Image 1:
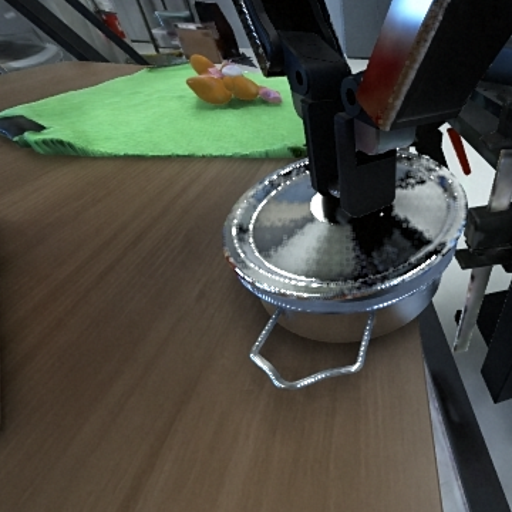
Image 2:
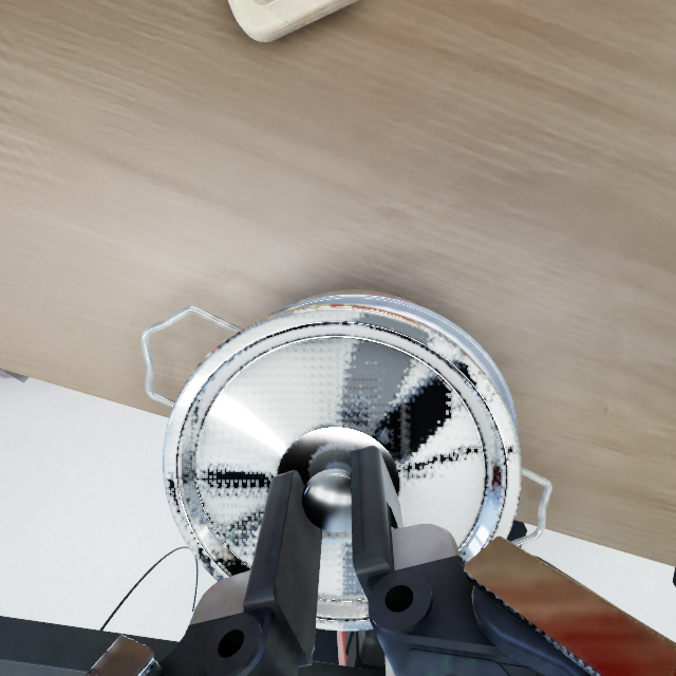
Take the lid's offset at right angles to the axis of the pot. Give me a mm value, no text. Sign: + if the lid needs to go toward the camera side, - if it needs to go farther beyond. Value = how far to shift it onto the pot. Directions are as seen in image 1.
-4
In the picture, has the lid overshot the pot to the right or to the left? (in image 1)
It has overshot to the right.
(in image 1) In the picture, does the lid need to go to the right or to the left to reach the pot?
It needs to go to the left.
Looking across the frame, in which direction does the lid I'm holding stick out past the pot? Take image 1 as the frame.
To the right.
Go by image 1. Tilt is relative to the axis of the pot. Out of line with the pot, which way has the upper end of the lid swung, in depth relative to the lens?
Toward the lens
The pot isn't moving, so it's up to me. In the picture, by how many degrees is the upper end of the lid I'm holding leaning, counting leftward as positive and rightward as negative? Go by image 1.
6°
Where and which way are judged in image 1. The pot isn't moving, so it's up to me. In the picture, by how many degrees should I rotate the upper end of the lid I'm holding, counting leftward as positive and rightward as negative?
-6°
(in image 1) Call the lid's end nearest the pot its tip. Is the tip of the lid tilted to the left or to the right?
The tip is tilted to the right.
